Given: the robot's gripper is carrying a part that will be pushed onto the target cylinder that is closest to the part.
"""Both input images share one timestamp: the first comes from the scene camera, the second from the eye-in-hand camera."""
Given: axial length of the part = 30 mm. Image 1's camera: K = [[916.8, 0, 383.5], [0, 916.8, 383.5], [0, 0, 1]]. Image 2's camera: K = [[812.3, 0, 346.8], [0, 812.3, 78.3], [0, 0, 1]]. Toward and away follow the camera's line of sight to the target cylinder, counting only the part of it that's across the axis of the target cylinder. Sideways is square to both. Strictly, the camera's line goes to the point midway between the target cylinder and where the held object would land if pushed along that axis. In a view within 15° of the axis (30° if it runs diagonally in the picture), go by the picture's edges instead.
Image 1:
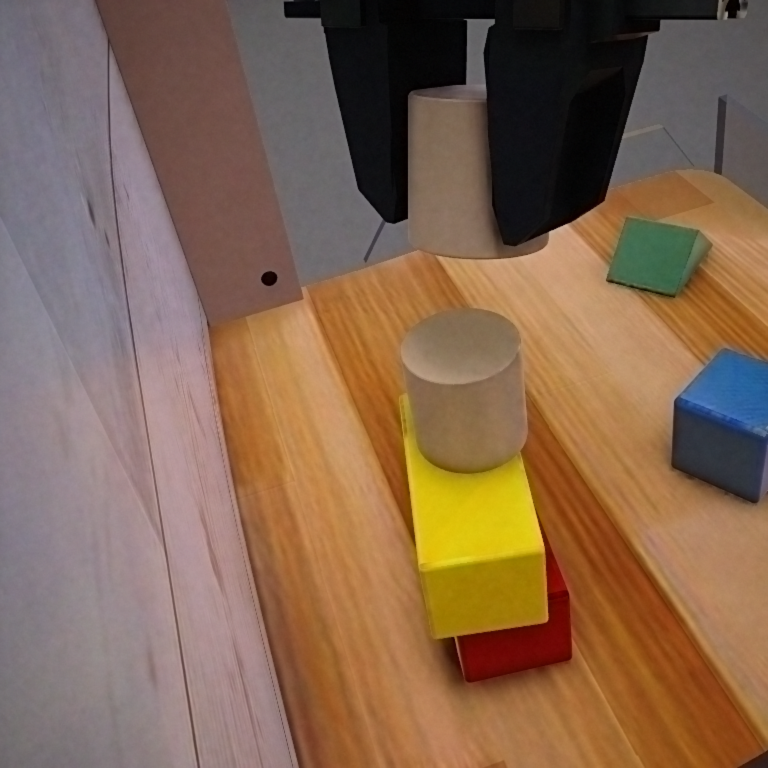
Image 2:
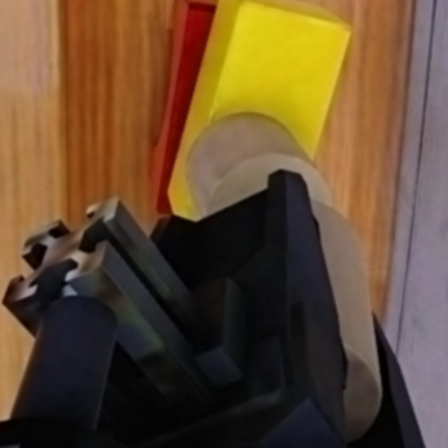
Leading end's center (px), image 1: (477, 241)
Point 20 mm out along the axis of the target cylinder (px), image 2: (294, 262)
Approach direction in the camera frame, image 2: [-0.31, -0.26, 0.91]
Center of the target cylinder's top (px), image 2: (270, 217)
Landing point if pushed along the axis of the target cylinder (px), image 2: (247, 193)
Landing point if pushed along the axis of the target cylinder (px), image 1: (489, 350)
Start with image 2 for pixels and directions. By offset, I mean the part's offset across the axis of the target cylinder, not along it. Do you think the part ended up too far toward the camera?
Yes
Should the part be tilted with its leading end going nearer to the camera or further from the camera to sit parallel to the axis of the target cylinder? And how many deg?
Further, 7°
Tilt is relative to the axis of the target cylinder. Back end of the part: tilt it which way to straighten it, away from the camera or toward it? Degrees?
Toward the camera, 7°
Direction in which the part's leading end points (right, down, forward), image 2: [-0.07, -0.49, 0.87]
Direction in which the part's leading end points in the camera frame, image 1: [0.01, 0.92, 0.40]
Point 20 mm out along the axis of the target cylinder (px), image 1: (450, 272)
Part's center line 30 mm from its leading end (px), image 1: (482, 91)
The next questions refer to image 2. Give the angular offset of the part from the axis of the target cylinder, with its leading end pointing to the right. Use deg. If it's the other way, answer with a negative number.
18
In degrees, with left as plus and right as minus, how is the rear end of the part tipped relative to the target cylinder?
+18°
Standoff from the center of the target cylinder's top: 29 mm
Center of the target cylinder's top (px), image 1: (459, 343)
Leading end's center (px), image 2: (280, 260)
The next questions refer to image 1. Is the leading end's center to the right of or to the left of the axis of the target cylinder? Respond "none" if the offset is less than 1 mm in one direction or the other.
Right
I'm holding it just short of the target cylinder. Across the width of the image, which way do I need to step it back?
To the left.
